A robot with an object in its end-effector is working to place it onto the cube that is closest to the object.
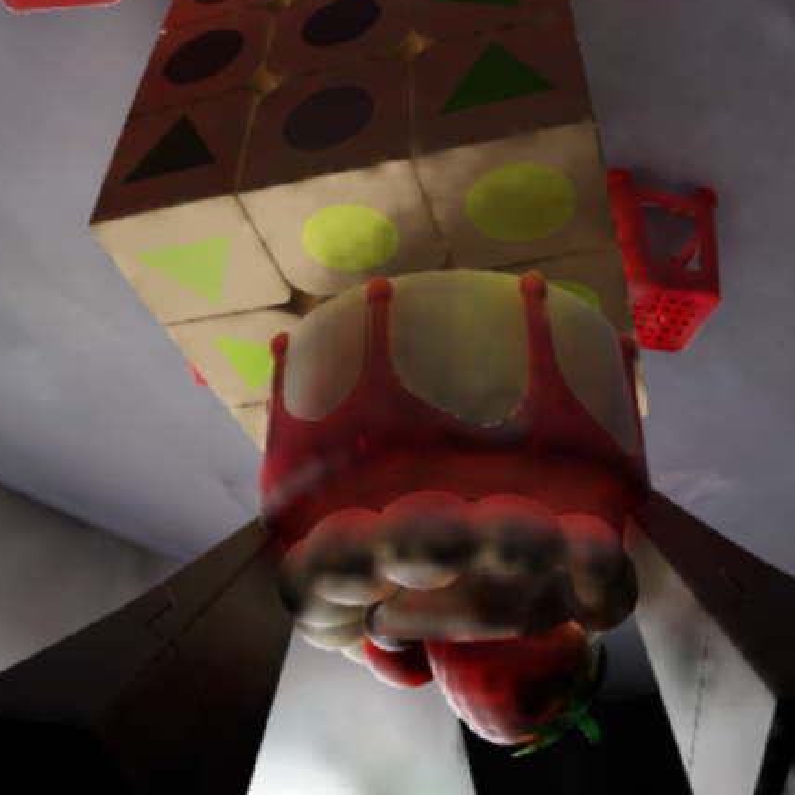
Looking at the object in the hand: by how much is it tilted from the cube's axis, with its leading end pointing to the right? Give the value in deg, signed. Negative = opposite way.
-1
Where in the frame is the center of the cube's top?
(400, 339)
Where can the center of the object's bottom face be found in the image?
(448, 377)
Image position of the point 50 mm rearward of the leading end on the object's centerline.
(456, 639)
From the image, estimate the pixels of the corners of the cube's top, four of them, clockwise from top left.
(82, 227), (602, 117), (650, 419), (277, 473)
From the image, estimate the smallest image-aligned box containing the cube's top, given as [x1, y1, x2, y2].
[82, 117, 650, 473]
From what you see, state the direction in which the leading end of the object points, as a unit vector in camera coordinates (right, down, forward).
[-0.03, -0.73, 0.68]
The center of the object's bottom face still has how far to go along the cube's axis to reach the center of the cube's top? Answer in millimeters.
9 mm
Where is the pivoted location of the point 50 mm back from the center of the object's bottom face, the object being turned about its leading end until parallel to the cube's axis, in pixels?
(453, 638)
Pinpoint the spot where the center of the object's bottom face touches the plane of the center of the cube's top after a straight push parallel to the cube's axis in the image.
(447, 337)
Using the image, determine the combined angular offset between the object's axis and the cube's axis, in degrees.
1°
